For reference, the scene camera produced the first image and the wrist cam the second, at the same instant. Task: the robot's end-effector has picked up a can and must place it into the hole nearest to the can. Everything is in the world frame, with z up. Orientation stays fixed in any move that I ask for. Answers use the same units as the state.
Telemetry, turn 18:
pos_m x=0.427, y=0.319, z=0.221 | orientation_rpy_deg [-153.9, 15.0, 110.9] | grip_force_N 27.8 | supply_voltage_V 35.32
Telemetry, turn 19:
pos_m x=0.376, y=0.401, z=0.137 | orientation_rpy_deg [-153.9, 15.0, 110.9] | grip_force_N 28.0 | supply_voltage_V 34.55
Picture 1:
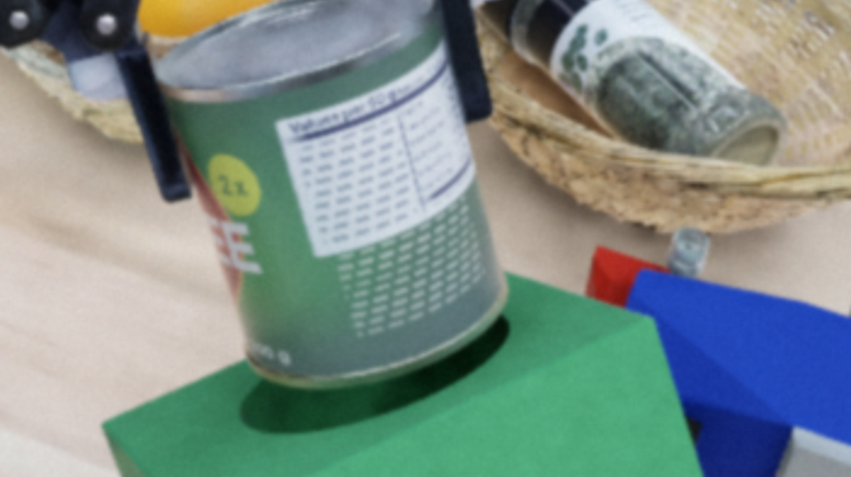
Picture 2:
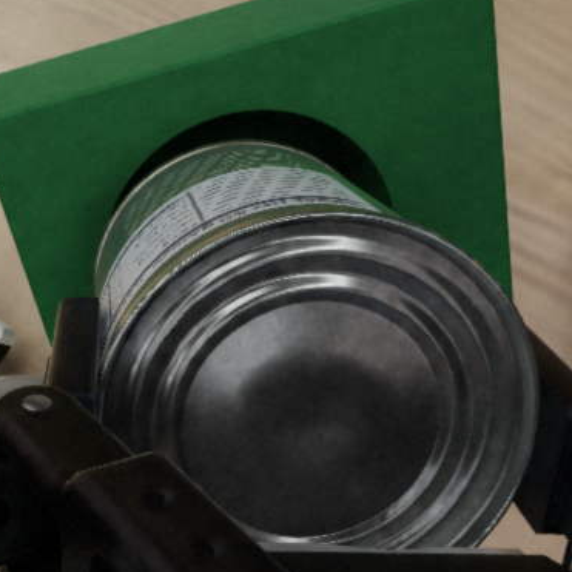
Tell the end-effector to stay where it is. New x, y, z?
x=0.376, y=0.401, z=0.137
